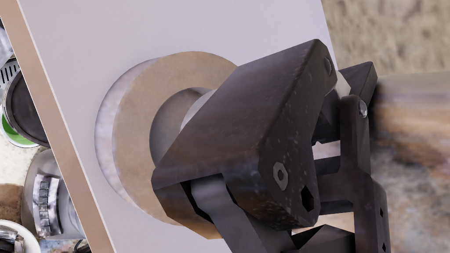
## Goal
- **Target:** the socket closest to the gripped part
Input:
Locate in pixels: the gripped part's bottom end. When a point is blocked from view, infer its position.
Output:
(227, 141)

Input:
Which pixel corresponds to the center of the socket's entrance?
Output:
(198, 139)

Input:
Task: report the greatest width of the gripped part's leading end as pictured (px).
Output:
108 px

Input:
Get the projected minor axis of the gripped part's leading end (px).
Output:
94 px

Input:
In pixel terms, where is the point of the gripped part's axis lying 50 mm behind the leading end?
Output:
(271, 149)

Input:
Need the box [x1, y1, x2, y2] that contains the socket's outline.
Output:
[149, 87, 242, 190]

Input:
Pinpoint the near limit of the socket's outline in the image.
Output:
(149, 132)

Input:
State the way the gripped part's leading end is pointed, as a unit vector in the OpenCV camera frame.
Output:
[-0.48, -0.06, 0.87]

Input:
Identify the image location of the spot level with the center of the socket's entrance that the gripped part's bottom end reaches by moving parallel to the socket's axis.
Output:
(203, 138)

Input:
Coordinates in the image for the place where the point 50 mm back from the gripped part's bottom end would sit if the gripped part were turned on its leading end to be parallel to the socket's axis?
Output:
(272, 147)

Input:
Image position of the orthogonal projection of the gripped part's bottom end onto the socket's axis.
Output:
(222, 142)

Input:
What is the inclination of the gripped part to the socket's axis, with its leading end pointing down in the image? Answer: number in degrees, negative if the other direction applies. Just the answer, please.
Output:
-1

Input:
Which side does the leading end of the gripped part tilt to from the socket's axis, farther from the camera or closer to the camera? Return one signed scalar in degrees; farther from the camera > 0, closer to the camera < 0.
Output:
0

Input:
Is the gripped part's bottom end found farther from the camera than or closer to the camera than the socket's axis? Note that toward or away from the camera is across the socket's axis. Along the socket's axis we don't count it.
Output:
Farther

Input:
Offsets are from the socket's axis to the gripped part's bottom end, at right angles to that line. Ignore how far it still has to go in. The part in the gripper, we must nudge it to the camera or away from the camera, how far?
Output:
To the camera, 3.8 mm.

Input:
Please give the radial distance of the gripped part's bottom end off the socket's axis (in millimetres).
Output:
4.0 mm
